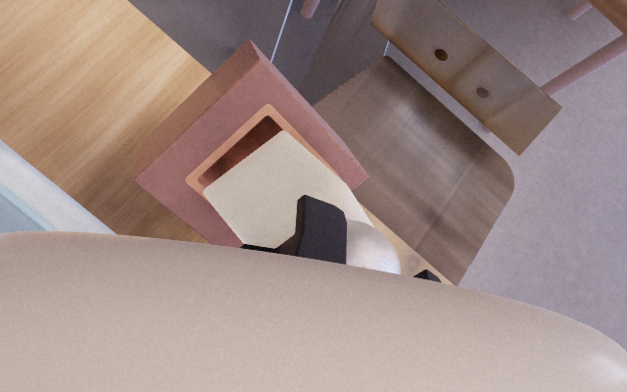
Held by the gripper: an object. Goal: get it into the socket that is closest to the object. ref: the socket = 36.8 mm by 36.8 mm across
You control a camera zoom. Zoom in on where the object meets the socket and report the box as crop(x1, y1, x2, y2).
crop(150, 50, 390, 290)
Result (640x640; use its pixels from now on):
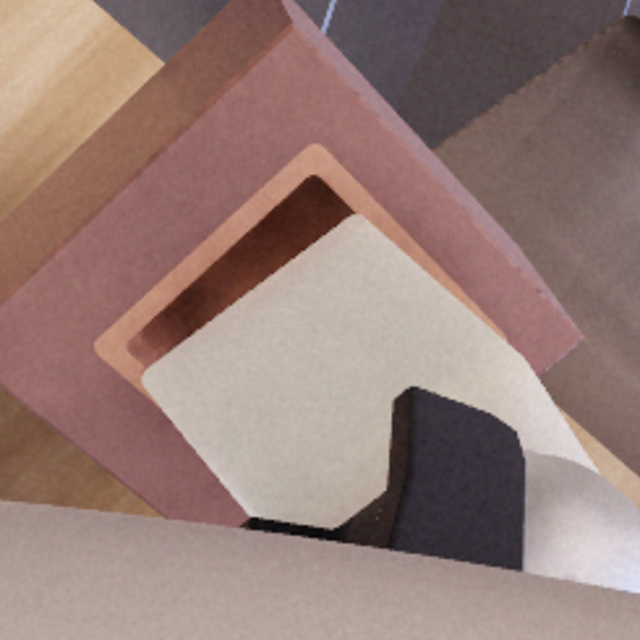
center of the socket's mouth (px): (306, 344)
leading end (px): (321, 390)
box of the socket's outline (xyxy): [121, 169, 482, 501]
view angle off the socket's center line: 25 deg
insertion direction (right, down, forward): [-0.20, -0.43, 0.88]
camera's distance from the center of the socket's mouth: 20.2 cm
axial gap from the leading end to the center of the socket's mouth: 14.7 mm
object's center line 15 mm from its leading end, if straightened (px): (336, 442)
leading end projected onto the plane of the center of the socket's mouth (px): (308, 346)
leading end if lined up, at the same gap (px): (319, 389)

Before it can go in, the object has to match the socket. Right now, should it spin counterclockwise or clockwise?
counterclockwise

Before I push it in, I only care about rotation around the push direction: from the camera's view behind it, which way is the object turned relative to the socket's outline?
Clockwise

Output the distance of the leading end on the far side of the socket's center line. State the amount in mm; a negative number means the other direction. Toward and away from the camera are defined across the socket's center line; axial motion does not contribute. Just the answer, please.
0.2

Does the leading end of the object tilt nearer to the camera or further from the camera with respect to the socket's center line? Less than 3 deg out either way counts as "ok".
further

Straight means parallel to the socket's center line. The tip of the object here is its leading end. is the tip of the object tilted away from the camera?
yes

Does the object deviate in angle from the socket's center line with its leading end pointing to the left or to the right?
left

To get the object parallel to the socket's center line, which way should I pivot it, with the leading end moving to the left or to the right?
right
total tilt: 12 deg
